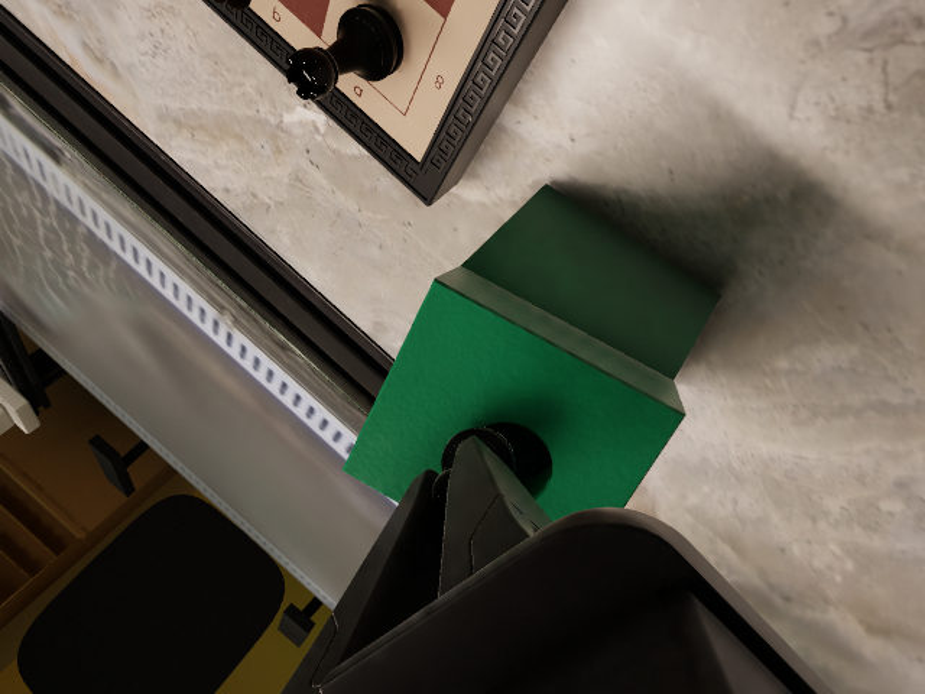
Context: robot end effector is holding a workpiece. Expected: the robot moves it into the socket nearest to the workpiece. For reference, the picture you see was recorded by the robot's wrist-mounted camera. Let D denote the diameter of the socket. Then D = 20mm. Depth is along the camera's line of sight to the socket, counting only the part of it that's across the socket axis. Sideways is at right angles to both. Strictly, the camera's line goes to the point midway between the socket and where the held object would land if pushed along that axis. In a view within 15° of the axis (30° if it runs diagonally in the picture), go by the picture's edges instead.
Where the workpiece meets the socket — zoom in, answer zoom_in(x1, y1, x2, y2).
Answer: zoom_in(370, 320, 600, 550)
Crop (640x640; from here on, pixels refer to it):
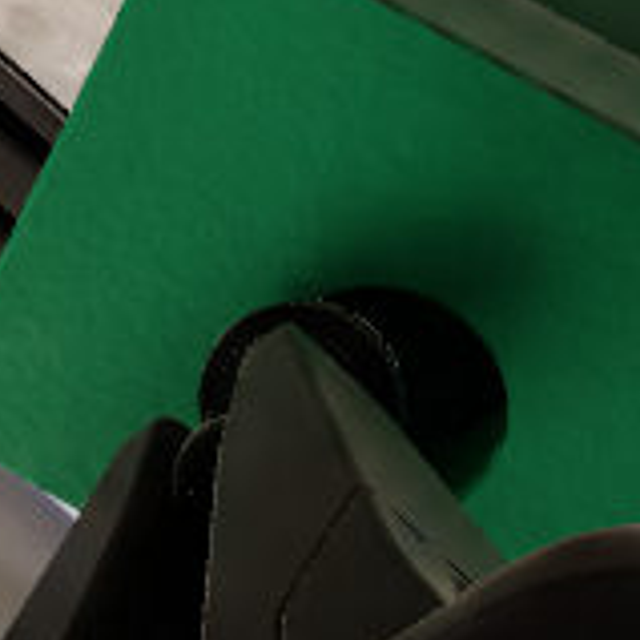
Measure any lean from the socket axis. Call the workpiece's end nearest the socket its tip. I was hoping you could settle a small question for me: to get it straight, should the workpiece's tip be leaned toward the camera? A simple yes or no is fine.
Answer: Yes
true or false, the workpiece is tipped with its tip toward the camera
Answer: false
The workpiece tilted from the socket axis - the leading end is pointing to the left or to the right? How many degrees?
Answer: Right, 6°
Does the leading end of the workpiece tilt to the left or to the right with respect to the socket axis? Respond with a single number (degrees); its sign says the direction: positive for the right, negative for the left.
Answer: 6
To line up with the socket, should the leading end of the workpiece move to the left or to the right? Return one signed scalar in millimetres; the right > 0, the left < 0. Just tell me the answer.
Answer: 5.3
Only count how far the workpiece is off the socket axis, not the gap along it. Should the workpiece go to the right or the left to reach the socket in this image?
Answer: The right
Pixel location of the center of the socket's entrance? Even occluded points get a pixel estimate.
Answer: [380, 406]
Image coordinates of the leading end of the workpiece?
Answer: [313, 390]
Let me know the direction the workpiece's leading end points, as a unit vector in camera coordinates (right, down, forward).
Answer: [0.28, -0.11, 0.95]
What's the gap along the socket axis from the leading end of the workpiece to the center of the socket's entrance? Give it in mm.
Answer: 1.9 mm
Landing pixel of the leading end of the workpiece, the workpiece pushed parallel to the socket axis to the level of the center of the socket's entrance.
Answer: [318, 380]
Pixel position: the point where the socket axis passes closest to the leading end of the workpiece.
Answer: [376, 416]
